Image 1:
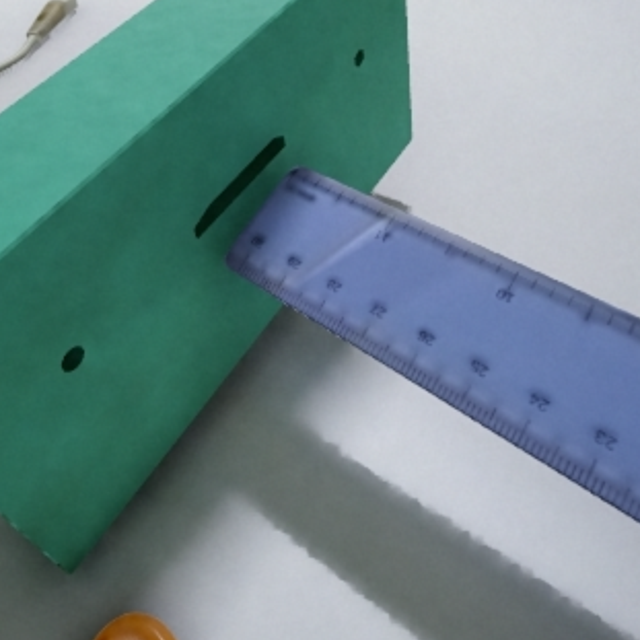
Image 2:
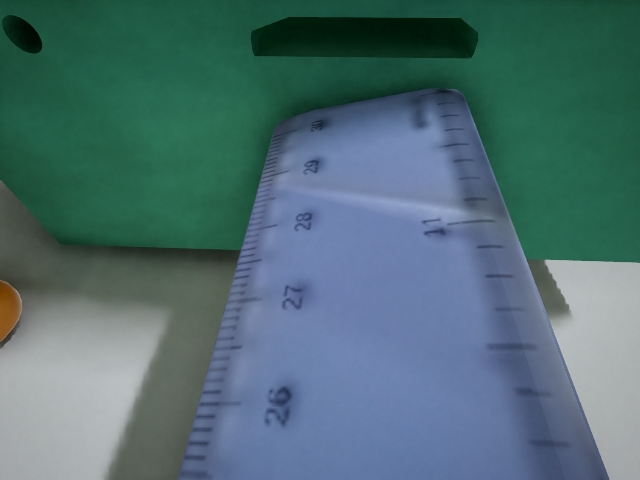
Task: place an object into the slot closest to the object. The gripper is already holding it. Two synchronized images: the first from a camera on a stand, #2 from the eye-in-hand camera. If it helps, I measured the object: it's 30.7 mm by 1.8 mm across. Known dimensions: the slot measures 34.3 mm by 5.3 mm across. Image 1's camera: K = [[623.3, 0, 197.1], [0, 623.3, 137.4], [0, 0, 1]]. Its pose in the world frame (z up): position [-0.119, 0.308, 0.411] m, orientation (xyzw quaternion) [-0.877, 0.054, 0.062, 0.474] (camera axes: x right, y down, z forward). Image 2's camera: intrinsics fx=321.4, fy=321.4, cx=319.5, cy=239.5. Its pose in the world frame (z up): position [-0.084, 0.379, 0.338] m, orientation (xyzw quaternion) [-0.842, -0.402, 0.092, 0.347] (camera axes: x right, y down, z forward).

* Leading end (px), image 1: [256, 211]
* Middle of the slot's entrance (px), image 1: [241, 181]
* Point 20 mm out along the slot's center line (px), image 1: [315, 211]
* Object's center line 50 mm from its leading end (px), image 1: [462, 320]
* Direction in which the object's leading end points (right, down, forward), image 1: [-0.73, -0.35, 0.59]
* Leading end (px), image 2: [359, 104]
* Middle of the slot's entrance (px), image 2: [363, 38]
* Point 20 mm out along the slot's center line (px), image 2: [371, 97]
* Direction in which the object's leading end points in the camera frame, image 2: [0.08, -0.79, 0.61]
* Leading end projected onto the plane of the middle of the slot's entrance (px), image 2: [359, 98]
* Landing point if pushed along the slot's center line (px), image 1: [250, 208]
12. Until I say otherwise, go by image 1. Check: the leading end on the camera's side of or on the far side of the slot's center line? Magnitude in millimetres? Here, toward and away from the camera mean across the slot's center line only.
Far side, 7.7 mm
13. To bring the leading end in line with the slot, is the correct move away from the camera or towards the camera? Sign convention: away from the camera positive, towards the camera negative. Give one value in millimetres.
-7.7
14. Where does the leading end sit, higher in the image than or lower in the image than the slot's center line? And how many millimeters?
Lower, 5.0 mm
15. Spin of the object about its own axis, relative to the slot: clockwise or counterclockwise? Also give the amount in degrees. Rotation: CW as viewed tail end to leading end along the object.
Counterclockwise, 14°
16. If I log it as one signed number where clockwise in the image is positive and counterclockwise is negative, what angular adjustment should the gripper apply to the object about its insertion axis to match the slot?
14°
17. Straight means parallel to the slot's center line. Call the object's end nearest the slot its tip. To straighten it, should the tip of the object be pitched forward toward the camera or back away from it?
The tip should be pitched back away from the camera.
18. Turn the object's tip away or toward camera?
away
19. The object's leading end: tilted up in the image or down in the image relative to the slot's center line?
Up
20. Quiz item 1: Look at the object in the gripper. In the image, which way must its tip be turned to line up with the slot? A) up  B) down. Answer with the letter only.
B
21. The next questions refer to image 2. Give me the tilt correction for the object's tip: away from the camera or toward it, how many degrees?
Away from the camera, 4°
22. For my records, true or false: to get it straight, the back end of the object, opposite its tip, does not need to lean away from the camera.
True
